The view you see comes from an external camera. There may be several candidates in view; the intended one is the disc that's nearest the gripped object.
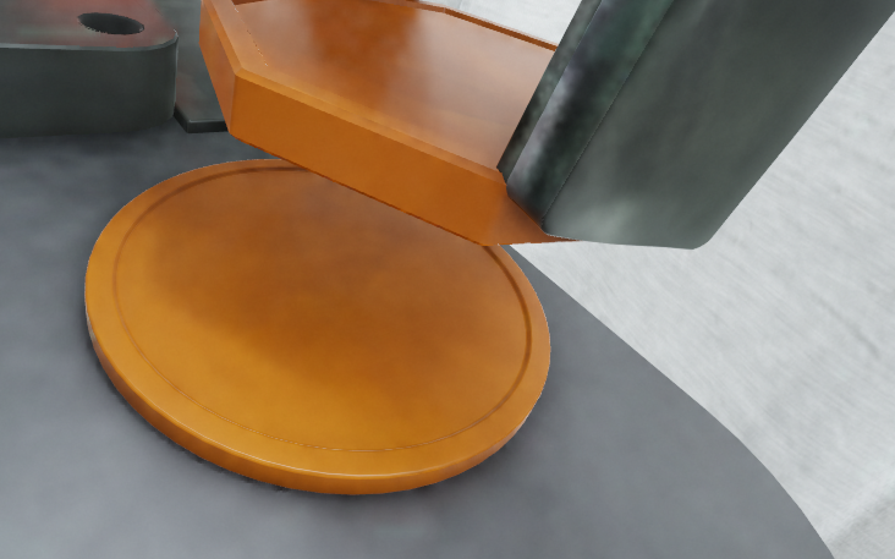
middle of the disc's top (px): (336, 269)
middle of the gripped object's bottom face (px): (447, 107)
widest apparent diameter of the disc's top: 474 px
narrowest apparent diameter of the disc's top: 308 px
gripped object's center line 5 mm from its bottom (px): (459, 71)
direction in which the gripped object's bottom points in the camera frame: [-0.24, 0.81, 0.54]
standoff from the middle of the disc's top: 25 mm
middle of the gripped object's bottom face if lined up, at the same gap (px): (377, 112)
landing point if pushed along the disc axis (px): (400, 251)
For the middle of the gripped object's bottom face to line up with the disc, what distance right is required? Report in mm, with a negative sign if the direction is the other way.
-9
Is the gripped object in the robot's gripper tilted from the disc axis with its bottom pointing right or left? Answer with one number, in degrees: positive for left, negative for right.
-1
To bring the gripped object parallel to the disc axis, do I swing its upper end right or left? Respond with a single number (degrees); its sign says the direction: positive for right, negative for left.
1
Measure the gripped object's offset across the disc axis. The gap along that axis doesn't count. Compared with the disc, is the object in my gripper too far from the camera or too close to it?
It's too far from the camera.
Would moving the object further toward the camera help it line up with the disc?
Yes
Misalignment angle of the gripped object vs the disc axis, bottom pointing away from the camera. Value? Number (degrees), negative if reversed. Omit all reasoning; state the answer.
-1
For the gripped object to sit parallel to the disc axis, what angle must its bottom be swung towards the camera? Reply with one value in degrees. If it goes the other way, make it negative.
-1
